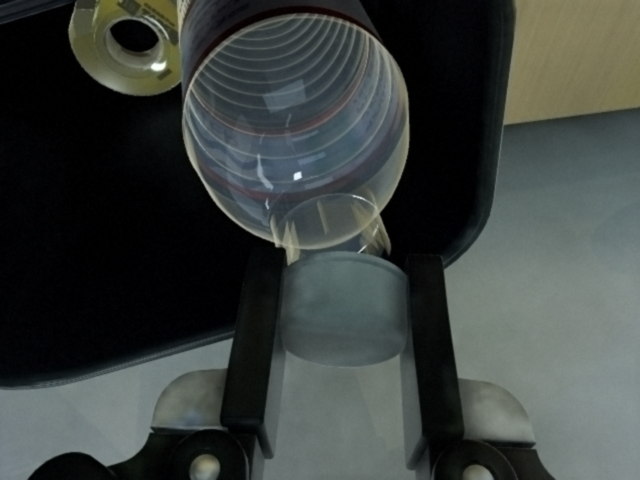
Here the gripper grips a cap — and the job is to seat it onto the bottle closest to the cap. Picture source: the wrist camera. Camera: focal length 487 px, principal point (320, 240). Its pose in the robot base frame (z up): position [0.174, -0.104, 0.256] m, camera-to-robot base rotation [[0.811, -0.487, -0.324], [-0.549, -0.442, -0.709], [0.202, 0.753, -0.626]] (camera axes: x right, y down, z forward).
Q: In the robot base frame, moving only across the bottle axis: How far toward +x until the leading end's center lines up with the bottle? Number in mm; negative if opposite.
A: 1.0

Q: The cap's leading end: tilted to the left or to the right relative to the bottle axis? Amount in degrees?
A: 15° right

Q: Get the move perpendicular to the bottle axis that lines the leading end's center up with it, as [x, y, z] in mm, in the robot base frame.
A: [1.0, 1.7, 0.0]

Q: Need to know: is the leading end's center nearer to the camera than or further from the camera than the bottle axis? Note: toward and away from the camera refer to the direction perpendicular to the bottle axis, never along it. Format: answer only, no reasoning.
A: Further

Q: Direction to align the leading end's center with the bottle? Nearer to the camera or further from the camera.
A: Nearer

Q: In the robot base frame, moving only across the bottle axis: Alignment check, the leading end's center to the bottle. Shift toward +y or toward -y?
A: +y

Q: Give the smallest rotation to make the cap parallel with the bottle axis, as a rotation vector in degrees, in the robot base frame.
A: [7, 13, 0]
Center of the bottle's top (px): (336, 261)
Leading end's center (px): (343, 290)
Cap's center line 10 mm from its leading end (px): (342, 332)
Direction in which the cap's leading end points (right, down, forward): [0.06, -0.79, 0.61]
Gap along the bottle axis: 6.6 mm
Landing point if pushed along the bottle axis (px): (336, 266)
